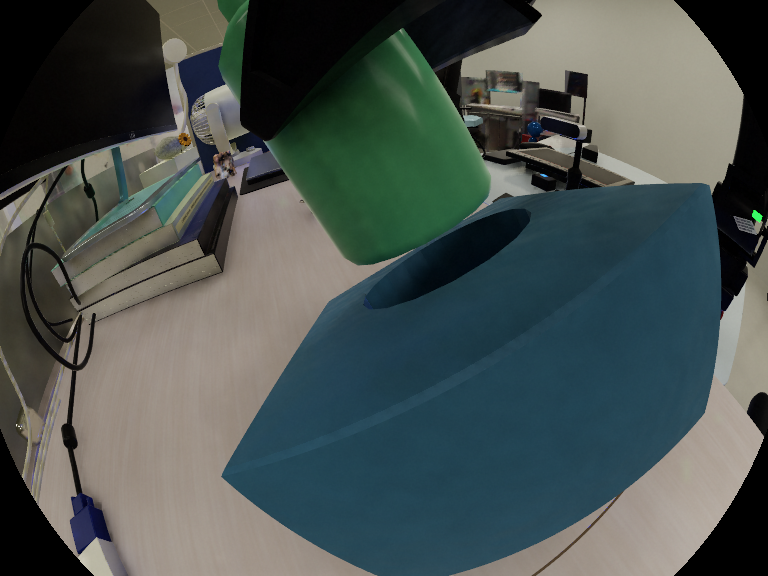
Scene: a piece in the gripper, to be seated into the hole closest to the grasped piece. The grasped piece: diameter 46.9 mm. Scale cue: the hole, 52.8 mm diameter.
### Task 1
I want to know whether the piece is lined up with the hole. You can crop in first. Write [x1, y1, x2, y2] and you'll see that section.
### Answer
[280, 0, 630, 350]
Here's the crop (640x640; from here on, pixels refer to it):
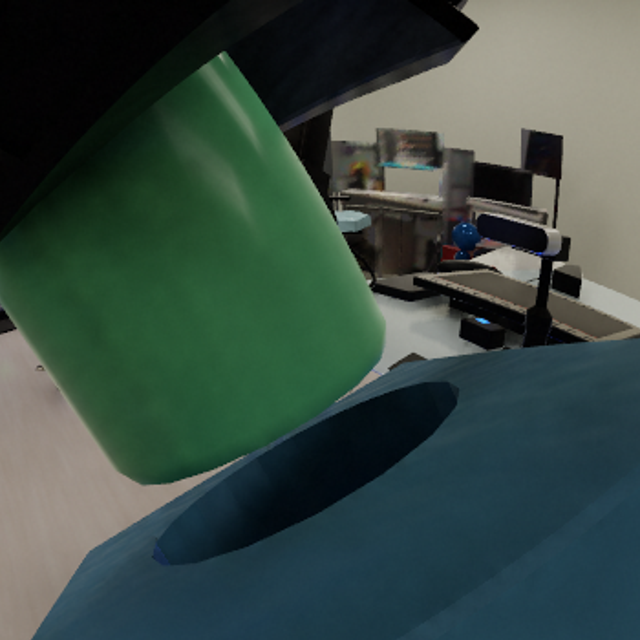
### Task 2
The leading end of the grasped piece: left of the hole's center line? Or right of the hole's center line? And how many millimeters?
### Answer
1.4 mm left
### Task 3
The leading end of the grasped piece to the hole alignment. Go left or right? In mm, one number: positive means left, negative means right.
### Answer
-1.4
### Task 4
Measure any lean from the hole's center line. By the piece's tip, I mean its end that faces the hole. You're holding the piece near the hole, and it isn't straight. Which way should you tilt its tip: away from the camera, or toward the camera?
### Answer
toward
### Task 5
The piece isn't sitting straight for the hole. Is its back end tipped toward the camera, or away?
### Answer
Toward
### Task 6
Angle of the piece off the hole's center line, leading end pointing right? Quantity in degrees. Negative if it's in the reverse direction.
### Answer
-1
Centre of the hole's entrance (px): x=299, y=462
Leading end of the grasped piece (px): x=251, y=398
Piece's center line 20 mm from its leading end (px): x=185, y=286
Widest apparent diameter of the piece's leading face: 298 px
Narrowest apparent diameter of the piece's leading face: 79 px
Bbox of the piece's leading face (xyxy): [126, 329, 388, 487]
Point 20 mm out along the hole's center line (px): x=232, y=349
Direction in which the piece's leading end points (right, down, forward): [0.51, 0.77, 0.39]
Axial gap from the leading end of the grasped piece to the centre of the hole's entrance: 12.1 mm
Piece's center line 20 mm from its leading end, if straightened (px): x=183, y=290
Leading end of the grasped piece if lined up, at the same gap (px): x=260, y=394
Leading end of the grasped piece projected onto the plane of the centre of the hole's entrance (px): x=290, y=464
